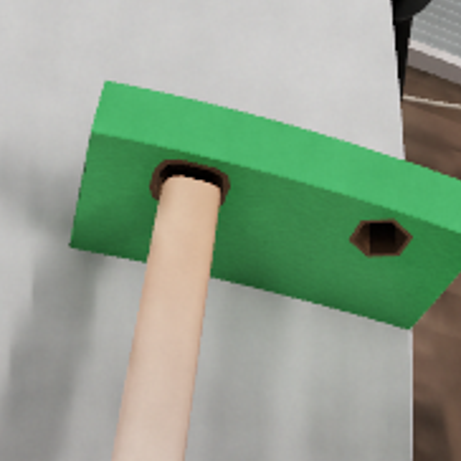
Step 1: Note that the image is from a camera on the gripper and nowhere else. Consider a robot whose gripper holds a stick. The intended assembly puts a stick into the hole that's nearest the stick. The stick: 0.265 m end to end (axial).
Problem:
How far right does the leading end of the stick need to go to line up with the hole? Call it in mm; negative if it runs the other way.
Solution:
-0.5
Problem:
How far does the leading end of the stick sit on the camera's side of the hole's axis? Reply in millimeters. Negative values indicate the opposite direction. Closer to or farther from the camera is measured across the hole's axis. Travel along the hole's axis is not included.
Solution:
2.8
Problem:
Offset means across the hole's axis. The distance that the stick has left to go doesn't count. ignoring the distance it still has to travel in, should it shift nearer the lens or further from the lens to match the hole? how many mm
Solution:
further from the lens, 2.8 mm
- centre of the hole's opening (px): [189, 186]
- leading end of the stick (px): [190, 196]
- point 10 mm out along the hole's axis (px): [184, 216]
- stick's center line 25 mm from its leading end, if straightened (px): [177, 278]
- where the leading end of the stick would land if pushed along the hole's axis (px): [192, 178]
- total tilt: 1.6°
